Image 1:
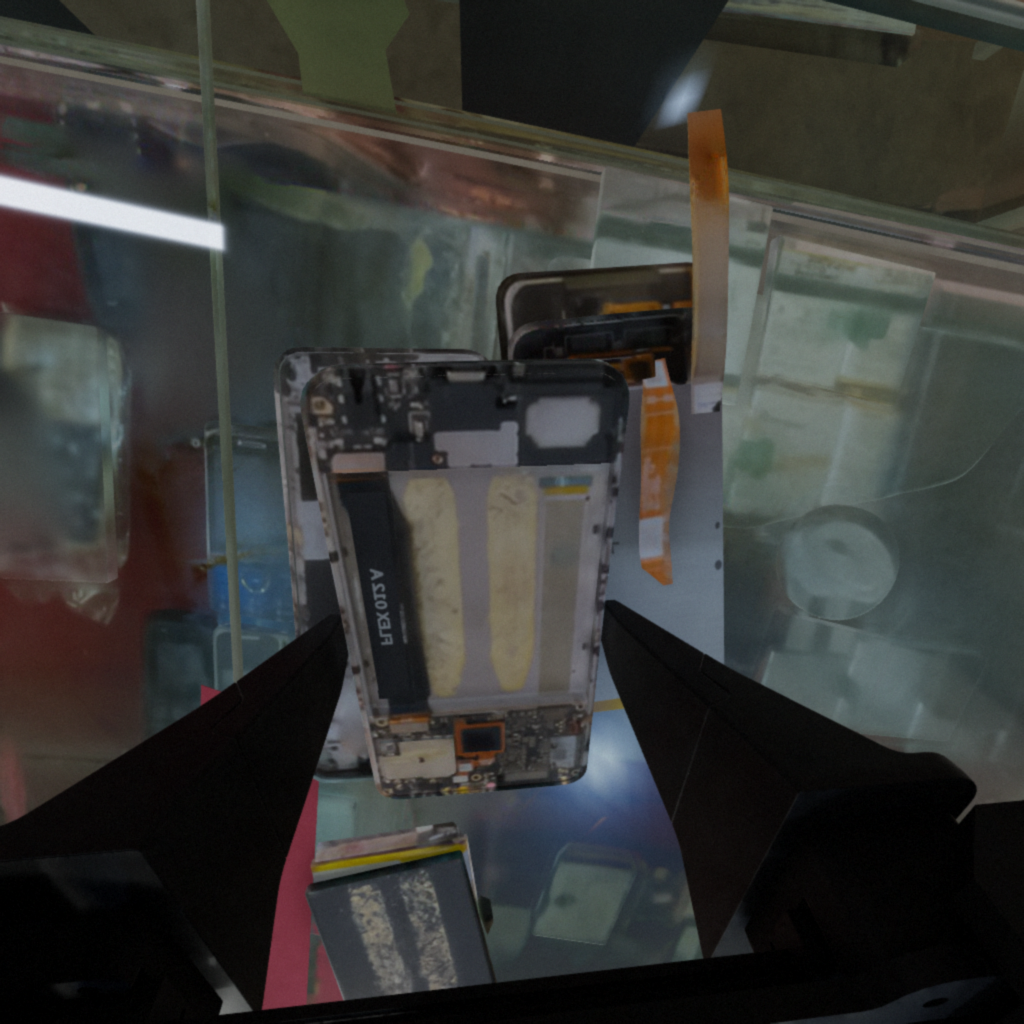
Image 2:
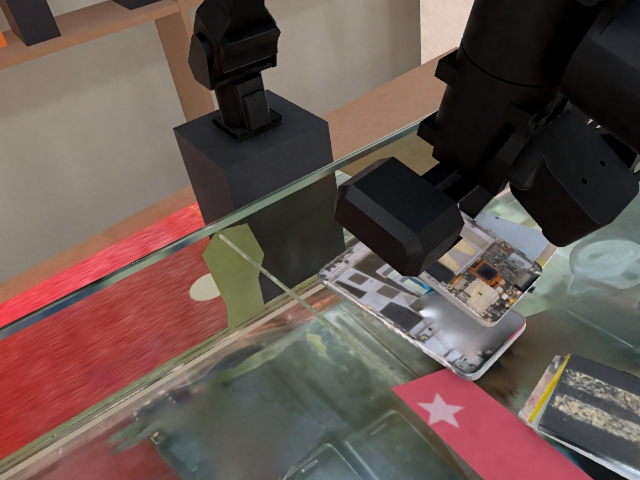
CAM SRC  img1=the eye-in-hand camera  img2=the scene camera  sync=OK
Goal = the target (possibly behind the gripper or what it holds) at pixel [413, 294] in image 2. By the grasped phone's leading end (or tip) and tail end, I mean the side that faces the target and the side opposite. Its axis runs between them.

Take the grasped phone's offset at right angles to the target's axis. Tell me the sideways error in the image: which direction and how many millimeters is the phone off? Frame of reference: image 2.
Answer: Right, 16.3 mm
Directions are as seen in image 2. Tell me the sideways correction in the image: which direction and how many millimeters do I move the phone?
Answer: Left, 16.3 mm
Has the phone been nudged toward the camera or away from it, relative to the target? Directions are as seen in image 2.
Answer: Away from it
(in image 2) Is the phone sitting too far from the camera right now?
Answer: Yes
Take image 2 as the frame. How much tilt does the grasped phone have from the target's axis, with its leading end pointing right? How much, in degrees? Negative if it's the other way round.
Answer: -13
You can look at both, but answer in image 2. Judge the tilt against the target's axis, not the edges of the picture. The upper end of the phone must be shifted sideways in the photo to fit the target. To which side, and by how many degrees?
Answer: Left, 13°
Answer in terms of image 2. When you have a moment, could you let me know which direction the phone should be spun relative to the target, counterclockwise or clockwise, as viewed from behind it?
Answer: Clockwise
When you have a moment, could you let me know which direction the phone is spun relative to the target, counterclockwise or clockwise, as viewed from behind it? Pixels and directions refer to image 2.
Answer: Counterclockwise
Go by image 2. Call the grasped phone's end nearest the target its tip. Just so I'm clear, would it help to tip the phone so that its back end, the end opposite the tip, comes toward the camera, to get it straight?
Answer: No
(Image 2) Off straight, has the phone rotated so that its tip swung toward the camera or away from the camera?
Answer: Away from the camera
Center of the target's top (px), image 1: (393, 584)
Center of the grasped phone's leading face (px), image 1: (476, 617)
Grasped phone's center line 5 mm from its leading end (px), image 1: (477, 630)
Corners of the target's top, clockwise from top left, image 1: (268, 343), (496, 349), (491, 776), (305, 784)
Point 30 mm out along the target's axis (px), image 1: (376, 623)
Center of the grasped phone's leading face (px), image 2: (435, 242)
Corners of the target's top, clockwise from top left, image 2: (311, 273), (370, 231), (533, 318), (473, 380)
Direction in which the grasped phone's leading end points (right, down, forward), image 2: [-0.07, 0.64, 0.77]
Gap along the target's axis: 31.2 mm
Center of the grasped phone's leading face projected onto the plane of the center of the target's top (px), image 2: (435, 273)
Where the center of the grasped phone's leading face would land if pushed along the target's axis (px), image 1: (475, 578)
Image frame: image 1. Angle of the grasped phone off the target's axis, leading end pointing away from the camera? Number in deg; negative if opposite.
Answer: -15
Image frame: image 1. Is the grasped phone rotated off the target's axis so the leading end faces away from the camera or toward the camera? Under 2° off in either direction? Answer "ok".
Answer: Toward
